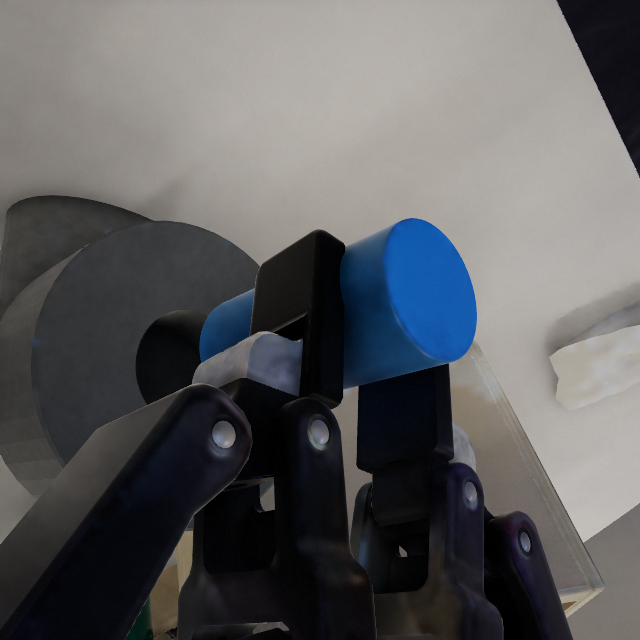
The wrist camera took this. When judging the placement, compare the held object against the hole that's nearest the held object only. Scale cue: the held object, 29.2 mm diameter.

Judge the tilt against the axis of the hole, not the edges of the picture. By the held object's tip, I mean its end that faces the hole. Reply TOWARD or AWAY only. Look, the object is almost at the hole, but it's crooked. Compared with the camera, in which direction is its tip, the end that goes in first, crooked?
TOWARD

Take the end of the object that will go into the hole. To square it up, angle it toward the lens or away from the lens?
Away from the lens

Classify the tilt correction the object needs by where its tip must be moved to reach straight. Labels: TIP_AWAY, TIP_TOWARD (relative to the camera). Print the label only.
TIP_AWAY

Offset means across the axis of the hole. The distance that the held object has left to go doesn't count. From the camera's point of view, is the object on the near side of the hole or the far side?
The near side.

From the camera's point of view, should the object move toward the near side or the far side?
Toward the far side.

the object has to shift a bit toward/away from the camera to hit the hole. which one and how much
away, 1.5 mm

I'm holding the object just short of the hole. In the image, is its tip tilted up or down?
Down

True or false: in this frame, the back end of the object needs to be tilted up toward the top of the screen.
False

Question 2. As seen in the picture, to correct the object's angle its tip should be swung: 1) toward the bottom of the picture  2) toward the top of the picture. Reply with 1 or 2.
2
